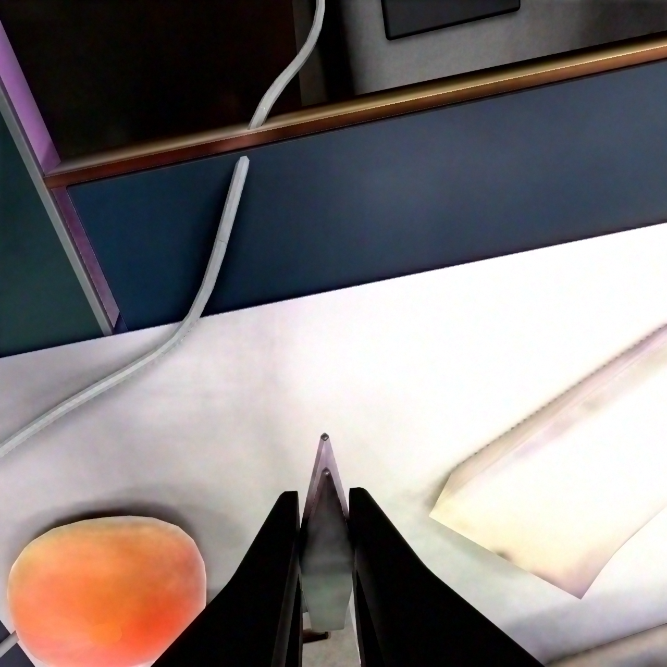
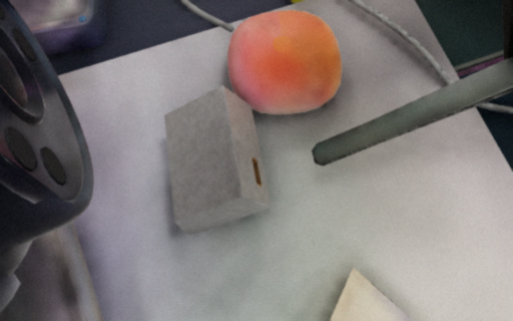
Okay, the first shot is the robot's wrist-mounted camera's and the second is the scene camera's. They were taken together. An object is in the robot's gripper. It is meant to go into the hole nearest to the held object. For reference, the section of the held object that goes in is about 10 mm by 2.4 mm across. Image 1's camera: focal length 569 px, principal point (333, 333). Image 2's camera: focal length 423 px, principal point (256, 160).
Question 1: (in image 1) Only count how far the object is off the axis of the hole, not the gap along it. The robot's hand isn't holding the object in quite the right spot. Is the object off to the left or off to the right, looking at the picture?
It's off to the right.
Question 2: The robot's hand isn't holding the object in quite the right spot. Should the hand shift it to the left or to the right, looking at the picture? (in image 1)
It should shift it to the left.
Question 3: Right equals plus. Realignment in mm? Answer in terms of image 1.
-5 mm
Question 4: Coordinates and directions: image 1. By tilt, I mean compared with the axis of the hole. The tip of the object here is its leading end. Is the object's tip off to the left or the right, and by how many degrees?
The right, 2°
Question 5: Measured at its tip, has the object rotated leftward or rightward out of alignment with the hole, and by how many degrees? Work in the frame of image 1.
Rightward, 2°
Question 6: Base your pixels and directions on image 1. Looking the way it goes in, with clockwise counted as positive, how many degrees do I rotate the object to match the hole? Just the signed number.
-7
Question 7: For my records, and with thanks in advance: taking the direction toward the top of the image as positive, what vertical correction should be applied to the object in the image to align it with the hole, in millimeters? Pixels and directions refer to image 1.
+2 mm
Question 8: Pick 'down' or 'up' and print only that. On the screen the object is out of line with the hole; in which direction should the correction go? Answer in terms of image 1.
up
